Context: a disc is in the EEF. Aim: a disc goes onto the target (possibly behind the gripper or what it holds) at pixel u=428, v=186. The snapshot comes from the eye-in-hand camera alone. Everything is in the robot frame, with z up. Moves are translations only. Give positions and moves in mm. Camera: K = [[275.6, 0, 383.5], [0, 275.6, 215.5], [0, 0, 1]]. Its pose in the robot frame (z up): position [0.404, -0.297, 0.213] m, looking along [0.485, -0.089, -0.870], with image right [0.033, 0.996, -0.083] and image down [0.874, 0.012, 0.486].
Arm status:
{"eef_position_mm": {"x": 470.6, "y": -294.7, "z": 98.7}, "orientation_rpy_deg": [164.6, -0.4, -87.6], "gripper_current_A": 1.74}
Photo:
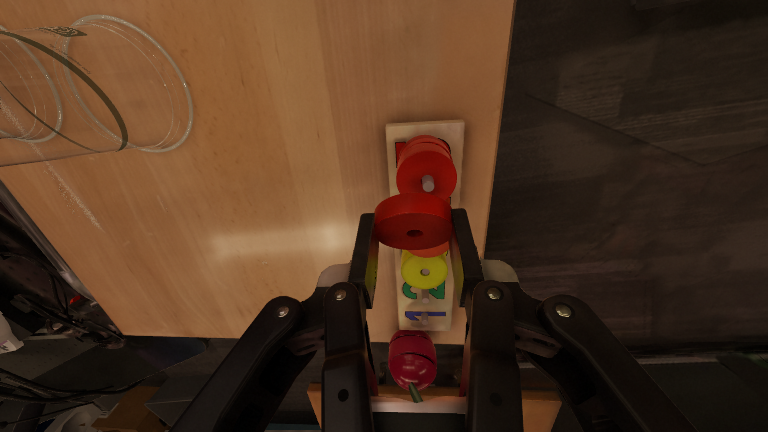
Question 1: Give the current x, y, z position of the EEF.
{"x": 470.6, "y": -294.7, "z": 98.7}
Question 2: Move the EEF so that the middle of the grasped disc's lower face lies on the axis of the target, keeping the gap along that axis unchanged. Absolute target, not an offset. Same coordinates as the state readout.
{"x": 470.7, "y": -285.3, "z": 98.7}
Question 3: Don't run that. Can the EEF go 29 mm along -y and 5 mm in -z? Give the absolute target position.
{"x": 470.6, "y": -323.7, "z": 93.7}
